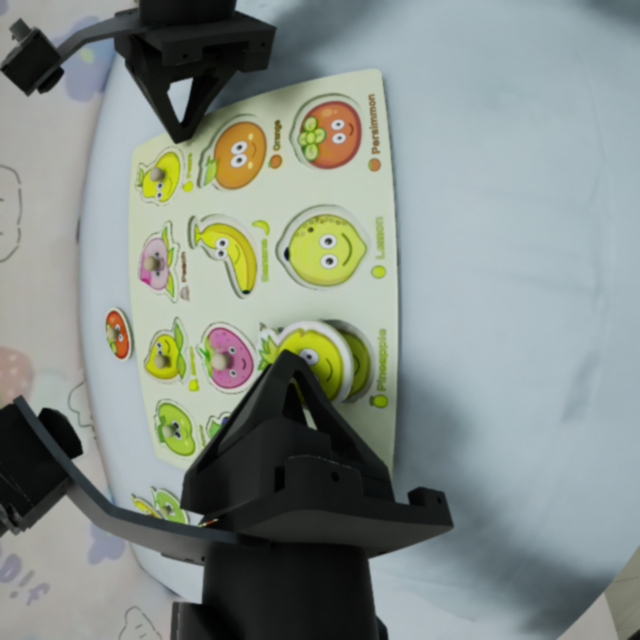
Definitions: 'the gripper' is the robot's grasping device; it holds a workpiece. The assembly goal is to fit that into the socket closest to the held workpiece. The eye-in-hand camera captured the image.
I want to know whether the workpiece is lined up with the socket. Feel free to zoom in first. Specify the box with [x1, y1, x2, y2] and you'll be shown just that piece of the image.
[180, 280, 410, 510]
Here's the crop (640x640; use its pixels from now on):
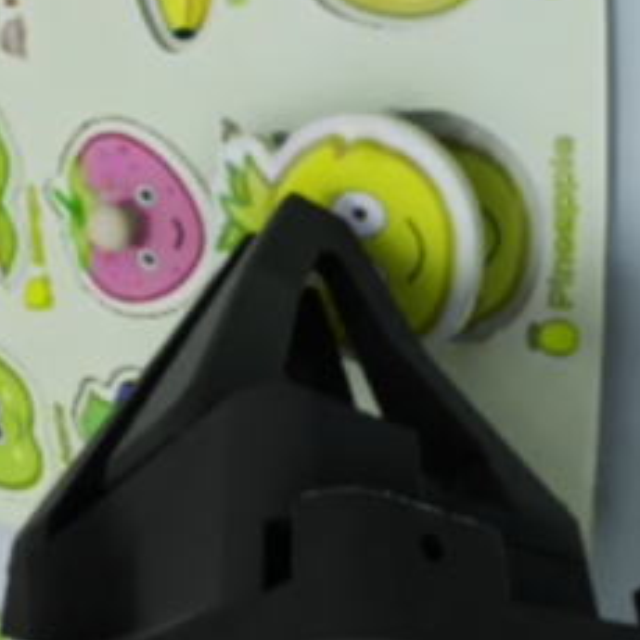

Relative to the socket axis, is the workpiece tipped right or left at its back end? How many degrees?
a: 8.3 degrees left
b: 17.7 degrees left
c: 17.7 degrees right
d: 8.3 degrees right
a

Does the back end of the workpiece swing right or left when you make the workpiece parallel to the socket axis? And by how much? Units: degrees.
Right, 8.3 degrees

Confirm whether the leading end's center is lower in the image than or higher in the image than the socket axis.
Higher

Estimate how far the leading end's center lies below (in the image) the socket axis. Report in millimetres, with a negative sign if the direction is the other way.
-1.5

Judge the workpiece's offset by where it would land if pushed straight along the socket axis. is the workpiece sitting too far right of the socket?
no

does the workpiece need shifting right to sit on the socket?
yes

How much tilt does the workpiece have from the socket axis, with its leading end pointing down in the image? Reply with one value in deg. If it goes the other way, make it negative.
+1.6

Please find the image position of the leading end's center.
[338, 238]

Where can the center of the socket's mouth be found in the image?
[393, 232]

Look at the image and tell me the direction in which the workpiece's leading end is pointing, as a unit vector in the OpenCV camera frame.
[0.49, -0.10, 0.87]

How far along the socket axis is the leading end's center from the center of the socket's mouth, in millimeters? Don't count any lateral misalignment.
12.7 mm

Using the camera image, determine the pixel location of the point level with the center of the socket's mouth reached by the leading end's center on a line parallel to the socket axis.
[362, 222]

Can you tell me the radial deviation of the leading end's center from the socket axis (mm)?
7.4 mm
